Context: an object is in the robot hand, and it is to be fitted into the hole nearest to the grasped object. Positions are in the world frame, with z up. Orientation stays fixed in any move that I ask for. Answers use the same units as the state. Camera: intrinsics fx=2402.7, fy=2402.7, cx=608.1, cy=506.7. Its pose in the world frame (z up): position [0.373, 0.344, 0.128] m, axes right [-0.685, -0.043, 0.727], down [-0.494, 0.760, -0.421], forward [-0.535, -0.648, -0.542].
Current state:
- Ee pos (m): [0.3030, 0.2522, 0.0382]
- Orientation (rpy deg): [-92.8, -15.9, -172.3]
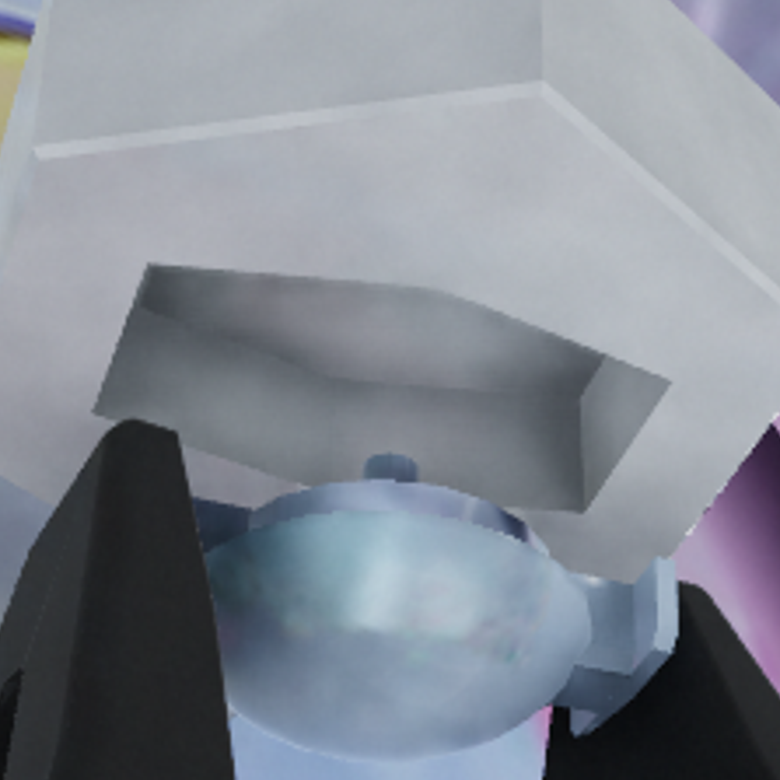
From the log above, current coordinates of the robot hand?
[0.3030, 0.2522, 0.0382]
